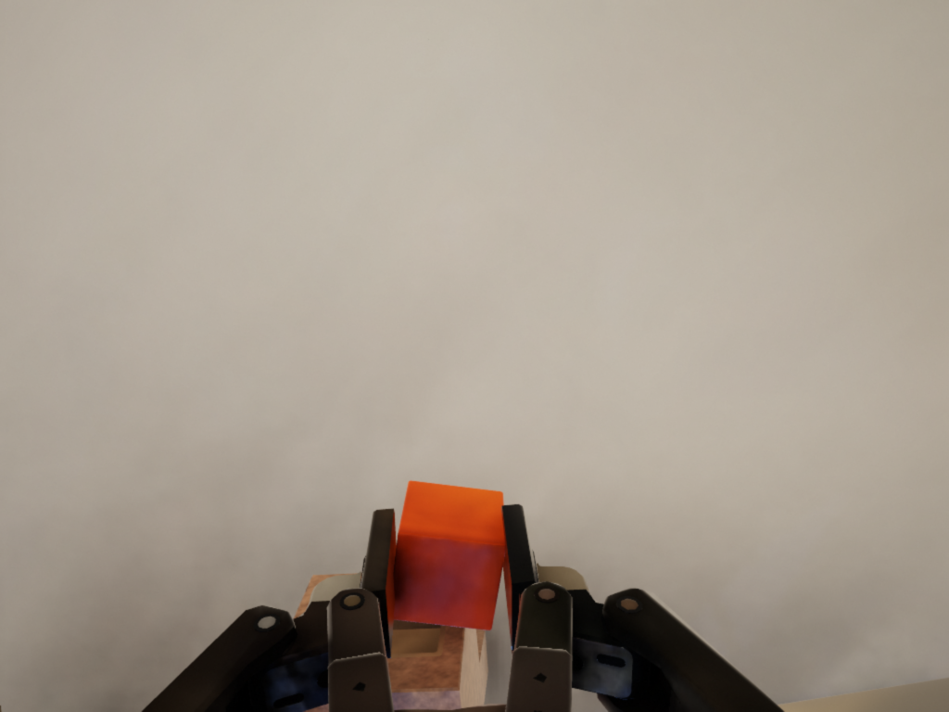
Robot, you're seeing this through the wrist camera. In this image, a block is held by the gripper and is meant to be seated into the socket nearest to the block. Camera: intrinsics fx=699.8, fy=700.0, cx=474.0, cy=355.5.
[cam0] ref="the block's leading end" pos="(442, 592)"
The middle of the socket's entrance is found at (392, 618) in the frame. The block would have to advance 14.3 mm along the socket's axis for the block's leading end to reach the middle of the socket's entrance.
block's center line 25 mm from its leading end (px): (452, 522)
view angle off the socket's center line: 53°
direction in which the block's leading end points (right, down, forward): [-0.13, 0.94, 0.32]
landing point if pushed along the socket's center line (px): (446, 631)
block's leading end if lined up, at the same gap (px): (387, 580)
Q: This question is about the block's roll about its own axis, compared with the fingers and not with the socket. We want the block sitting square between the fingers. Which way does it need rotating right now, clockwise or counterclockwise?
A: It needs rotating counterclockwise, by 3°.
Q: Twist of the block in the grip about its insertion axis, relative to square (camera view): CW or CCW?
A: CW
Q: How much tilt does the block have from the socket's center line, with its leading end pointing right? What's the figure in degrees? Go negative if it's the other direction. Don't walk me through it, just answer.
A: -12
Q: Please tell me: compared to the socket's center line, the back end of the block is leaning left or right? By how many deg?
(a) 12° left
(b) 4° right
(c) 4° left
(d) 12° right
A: d
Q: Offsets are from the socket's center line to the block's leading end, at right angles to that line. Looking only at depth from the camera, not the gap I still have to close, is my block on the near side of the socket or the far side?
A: It's on the near side.
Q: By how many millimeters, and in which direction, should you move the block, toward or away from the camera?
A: 10.7 mm away from the camera
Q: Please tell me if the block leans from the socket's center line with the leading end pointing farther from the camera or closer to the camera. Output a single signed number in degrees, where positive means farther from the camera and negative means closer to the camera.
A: 3
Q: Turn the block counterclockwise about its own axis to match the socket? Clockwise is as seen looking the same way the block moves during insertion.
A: no
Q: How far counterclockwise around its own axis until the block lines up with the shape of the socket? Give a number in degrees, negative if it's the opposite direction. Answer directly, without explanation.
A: -2
